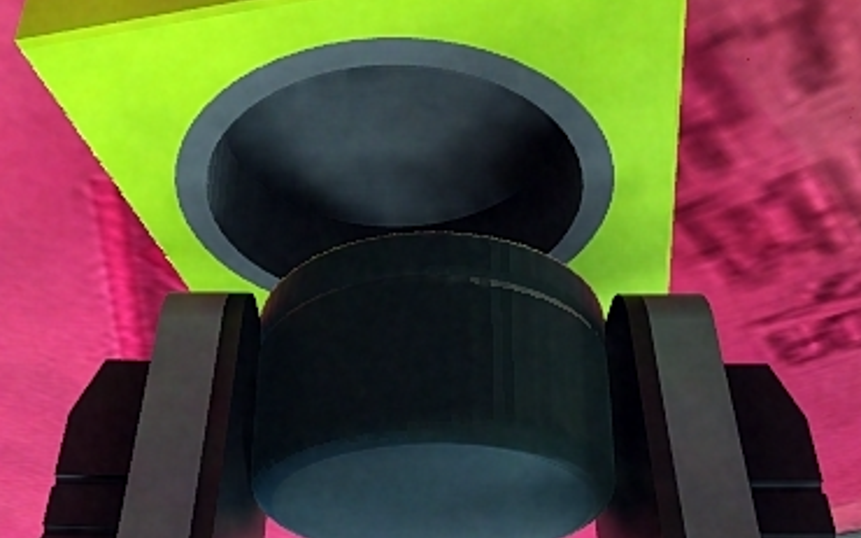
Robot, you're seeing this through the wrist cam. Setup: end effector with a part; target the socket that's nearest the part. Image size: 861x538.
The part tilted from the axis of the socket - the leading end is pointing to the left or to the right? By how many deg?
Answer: Right, 1 degree
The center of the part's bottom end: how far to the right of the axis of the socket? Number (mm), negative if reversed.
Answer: 3.3
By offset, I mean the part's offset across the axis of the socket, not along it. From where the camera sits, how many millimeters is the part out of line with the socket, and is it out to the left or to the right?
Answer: 3.3 mm, to the right
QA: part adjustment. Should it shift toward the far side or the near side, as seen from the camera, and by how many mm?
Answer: Near side, 4.4 mm
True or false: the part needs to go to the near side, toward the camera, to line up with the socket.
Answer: True
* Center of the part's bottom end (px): (430, 330)
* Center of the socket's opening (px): (394, 203)
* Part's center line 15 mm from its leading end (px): (431, 480)
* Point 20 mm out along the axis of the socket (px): (393, 389)
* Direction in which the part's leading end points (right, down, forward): [0.02, -0.86, 0.50]
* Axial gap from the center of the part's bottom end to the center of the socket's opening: 11.5 mm
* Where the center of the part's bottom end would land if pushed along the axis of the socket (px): (428, 231)
